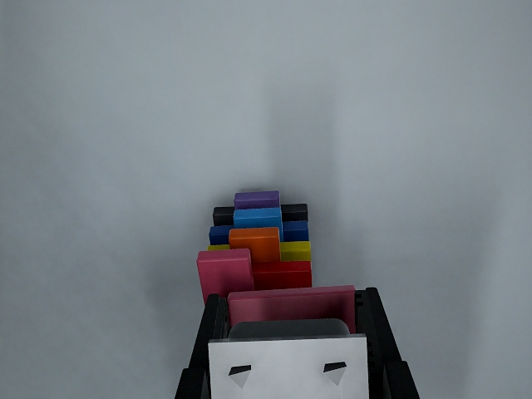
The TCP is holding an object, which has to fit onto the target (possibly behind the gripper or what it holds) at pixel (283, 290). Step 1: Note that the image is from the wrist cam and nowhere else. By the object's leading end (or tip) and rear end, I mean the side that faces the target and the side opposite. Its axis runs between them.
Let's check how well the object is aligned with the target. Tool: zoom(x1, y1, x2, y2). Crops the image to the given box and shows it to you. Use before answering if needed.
zoom(220, 180, 420, 380)
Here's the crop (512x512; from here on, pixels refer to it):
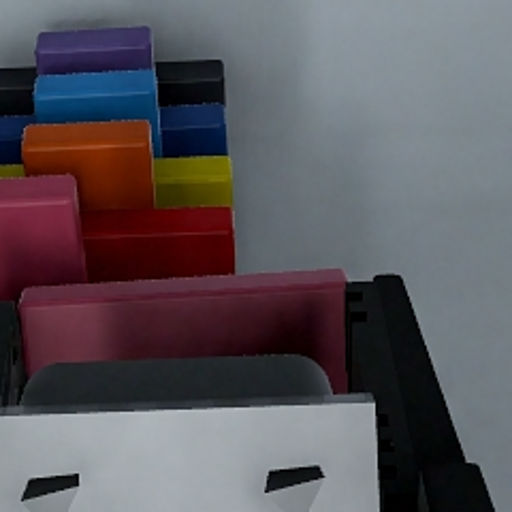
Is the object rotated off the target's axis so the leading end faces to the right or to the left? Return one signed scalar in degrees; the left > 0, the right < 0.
0
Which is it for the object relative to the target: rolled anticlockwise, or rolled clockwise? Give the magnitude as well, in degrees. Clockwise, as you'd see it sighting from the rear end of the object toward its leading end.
2 degrees anticlockwise
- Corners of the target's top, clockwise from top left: x=82, y=234, x=235, y=229, x=239, y=331, x=91, y=335
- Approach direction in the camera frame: [0.03, -0.51, 0.86]
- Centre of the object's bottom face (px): x=187, y=345
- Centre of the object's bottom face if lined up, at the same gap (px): x=161, y=409
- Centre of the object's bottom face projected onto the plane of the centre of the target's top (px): x=185, y=222
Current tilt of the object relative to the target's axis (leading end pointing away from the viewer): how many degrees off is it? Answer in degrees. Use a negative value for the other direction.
19
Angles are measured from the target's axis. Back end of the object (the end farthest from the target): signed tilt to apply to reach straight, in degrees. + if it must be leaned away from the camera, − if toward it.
19°
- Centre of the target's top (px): x=162, y=283
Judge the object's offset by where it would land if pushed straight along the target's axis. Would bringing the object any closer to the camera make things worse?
Yes
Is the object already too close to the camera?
Yes
